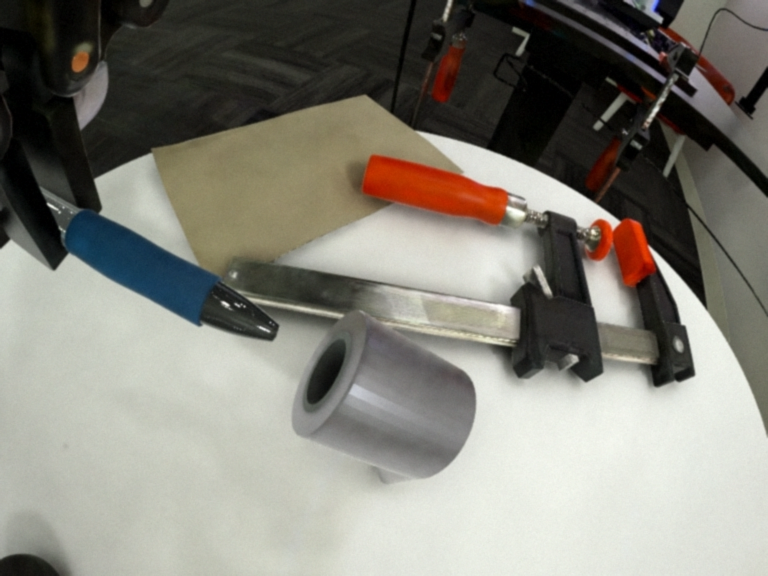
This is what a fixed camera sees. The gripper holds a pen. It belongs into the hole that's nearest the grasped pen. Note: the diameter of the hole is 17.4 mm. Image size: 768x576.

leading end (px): [276, 334]
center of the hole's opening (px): [325, 371]
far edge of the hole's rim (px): [315, 365]
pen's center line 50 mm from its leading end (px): [92, 237]
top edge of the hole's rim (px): [342, 338]
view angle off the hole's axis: 71°
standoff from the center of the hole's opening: 16 mm
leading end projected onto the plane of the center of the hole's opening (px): [339, 367]
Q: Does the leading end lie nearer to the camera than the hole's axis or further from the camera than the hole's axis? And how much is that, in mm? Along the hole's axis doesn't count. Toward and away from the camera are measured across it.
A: nearer, 7 mm
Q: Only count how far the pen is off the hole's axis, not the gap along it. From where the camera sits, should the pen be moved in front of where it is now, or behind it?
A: behind
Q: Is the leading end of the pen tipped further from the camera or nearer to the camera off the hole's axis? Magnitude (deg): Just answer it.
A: nearer, 13°
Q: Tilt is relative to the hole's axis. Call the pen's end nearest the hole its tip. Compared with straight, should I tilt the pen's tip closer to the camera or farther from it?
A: Farther from the camera.
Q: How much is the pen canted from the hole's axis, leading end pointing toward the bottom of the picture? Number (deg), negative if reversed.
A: -4
